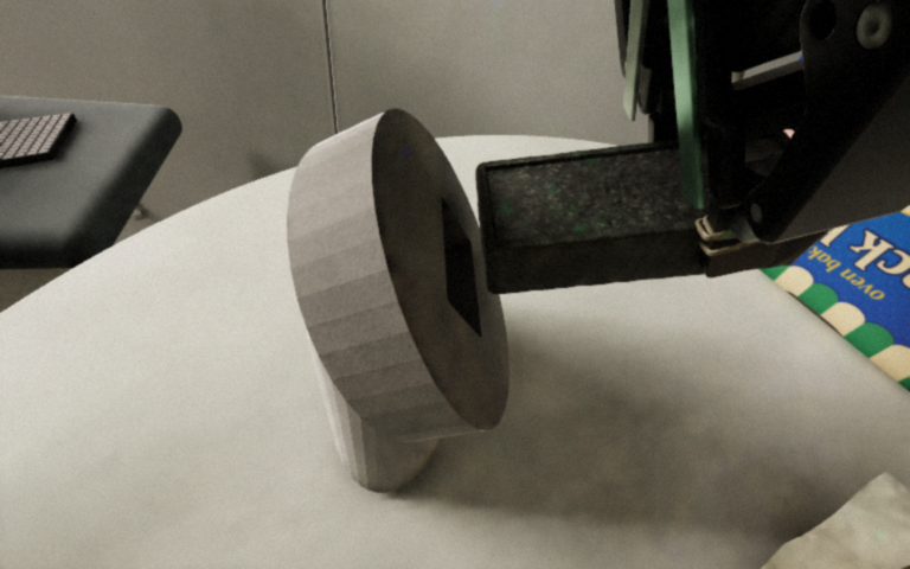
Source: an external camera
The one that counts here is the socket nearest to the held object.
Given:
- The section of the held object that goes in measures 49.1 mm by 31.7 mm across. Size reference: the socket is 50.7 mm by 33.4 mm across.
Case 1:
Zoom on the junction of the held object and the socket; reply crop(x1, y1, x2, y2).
crop(360, 40, 720, 400)
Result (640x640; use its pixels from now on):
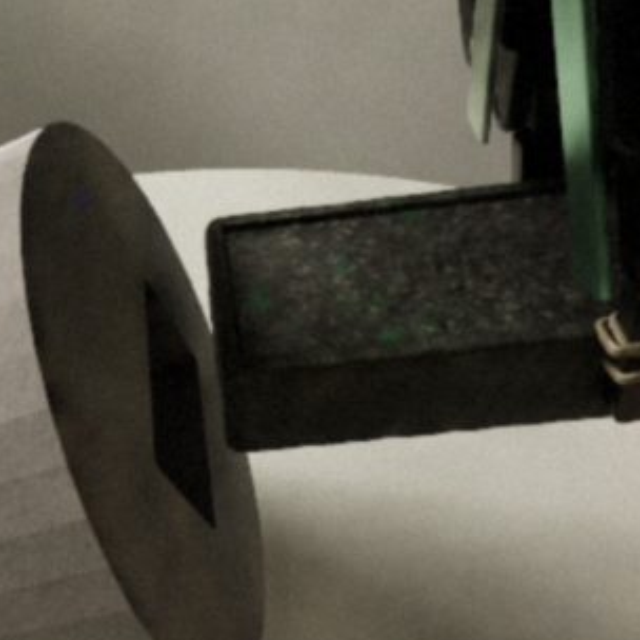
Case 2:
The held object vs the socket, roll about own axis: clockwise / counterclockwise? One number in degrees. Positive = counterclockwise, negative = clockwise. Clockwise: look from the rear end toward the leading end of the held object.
0
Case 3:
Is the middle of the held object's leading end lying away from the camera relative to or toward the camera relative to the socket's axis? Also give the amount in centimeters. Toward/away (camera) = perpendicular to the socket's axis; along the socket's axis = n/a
away, 1.34 cm
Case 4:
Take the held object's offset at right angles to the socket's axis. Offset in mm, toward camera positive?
-13.4 mm
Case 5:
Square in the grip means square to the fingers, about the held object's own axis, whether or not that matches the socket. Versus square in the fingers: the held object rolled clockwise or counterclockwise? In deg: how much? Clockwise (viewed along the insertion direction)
counterclockwise, 8°
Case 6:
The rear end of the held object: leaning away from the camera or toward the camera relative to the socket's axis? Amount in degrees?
away, 13°
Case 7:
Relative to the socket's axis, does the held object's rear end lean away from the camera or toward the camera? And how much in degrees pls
away, 13°
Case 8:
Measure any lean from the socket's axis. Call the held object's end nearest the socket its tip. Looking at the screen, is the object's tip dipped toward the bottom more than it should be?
No
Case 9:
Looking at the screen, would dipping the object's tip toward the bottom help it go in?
Yes
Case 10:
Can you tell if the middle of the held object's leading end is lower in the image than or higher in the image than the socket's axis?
higher
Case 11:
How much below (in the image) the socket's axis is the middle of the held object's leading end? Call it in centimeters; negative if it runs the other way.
-1.21
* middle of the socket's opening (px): (179, 402)
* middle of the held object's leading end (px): (213, 336)
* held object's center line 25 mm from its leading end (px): (318, 325)
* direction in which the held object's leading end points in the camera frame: [-0.99, 0.10, 0.06]
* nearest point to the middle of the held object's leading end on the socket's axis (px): (217, 390)
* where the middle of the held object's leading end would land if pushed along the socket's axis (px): (178, 348)
